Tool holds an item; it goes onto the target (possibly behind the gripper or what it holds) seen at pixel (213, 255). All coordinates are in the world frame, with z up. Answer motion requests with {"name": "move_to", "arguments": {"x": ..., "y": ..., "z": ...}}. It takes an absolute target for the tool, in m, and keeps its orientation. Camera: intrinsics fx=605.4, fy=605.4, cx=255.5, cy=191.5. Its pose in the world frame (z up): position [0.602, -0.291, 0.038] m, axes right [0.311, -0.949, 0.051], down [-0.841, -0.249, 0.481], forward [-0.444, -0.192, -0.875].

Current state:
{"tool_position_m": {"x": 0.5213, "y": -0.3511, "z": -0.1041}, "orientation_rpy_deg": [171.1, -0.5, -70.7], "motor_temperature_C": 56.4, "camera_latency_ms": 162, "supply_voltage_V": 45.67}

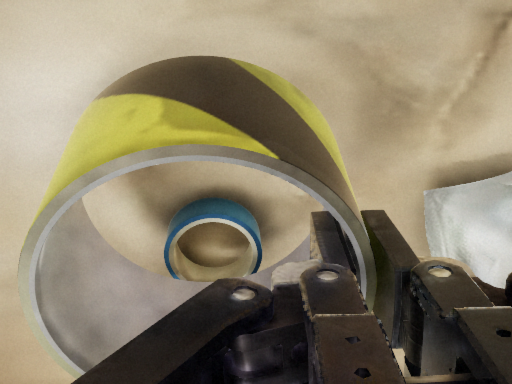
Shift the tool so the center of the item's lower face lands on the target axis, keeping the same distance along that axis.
{"name": "move_to", "arguments": {"x": 0.4919, "y": -0.3622, "z": -0.1041}}
